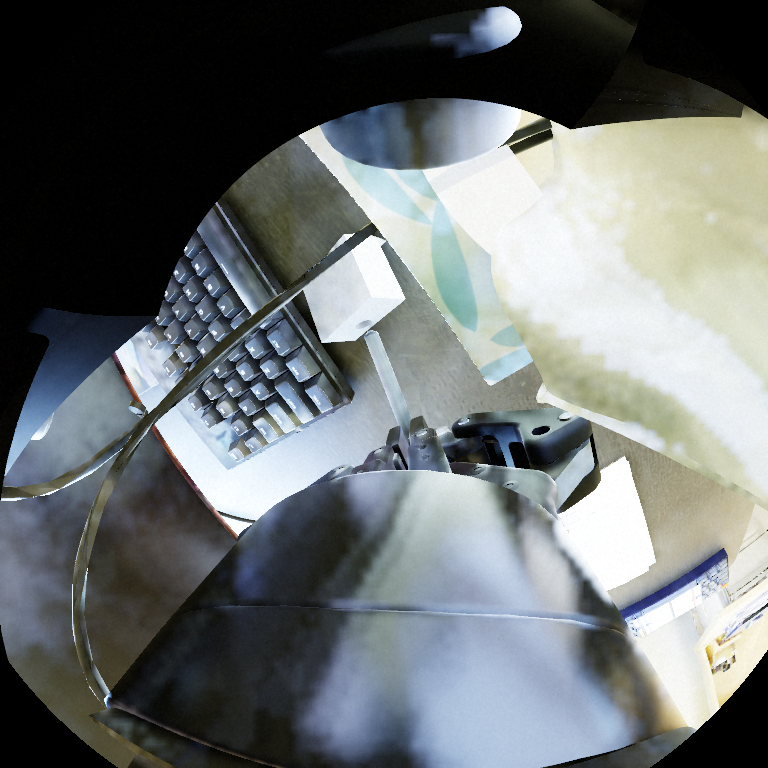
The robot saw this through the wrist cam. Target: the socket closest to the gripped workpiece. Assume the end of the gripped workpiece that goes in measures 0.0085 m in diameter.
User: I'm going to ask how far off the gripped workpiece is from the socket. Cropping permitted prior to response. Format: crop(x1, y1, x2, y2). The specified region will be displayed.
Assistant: crop(320, 300, 420, 400)
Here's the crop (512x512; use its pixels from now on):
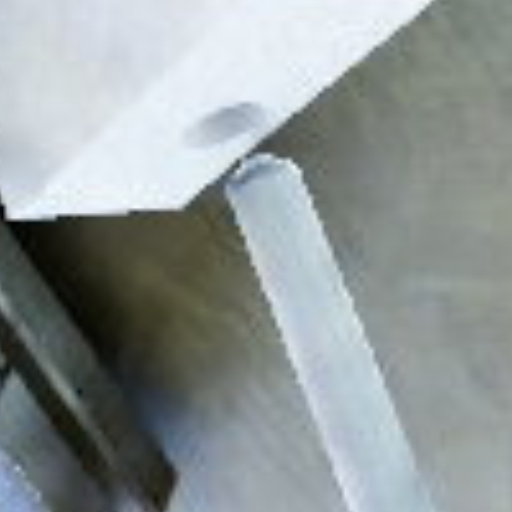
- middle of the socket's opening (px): (223, 125)
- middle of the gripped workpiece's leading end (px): (253, 159)
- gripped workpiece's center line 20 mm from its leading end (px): (315, 315)
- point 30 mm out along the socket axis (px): (323, 370)
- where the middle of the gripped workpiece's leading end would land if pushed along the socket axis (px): (248, 145)

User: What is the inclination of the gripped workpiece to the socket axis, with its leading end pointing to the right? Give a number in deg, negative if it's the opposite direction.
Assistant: 1

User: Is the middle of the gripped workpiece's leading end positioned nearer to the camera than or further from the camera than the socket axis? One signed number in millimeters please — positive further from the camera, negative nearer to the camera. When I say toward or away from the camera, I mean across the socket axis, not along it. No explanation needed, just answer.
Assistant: 9.0

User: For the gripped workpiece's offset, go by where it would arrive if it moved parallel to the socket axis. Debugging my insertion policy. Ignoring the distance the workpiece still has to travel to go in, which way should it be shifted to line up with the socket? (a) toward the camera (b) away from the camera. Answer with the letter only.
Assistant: a
